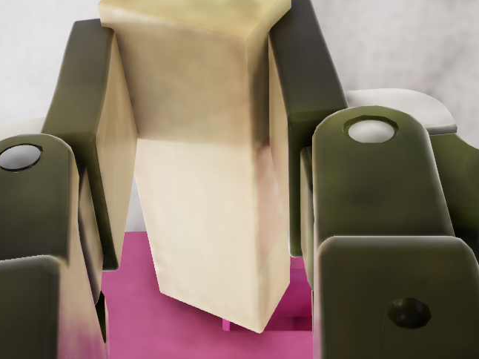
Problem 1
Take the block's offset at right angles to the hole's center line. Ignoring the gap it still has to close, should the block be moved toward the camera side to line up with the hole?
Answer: No
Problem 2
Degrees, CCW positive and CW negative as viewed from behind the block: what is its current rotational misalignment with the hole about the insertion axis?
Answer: -26°
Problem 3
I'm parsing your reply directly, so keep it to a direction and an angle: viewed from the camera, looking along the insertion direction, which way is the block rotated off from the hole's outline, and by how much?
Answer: clockwise 26°
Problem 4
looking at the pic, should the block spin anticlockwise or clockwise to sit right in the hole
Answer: anticlockwise
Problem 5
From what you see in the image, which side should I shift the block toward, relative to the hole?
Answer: The right
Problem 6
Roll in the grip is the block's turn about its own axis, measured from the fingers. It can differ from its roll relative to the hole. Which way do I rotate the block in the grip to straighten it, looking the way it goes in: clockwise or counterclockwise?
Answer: counterclockwise
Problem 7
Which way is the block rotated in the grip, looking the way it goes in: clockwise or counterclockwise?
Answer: clockwise
